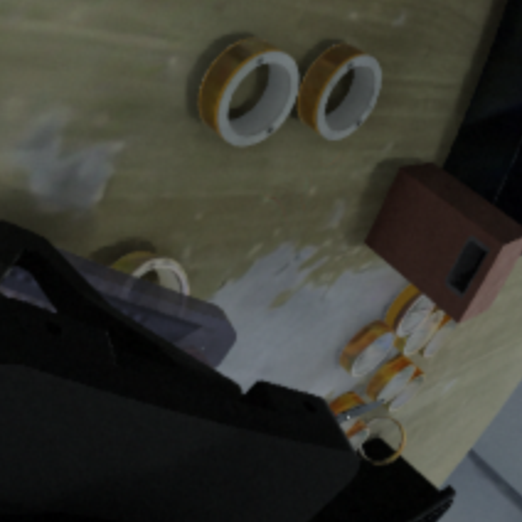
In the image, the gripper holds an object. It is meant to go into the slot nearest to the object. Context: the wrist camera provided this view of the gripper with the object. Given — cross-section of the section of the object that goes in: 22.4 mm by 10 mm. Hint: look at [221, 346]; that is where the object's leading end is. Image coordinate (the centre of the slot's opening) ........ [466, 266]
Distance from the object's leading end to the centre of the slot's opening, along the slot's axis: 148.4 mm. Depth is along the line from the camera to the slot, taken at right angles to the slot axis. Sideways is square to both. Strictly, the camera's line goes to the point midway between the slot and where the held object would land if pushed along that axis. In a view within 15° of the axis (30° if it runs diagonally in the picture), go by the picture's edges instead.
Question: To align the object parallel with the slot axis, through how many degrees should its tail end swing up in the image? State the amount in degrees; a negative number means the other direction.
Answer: -25
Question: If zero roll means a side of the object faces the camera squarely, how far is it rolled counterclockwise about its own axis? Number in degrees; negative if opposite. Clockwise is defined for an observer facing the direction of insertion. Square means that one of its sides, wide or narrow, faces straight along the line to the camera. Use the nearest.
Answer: -30
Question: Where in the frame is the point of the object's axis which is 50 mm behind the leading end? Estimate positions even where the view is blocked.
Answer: [84, 302]
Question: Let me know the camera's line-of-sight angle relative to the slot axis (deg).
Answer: 32 degrees
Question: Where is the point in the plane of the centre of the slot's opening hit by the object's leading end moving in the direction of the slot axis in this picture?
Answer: [466, 266]
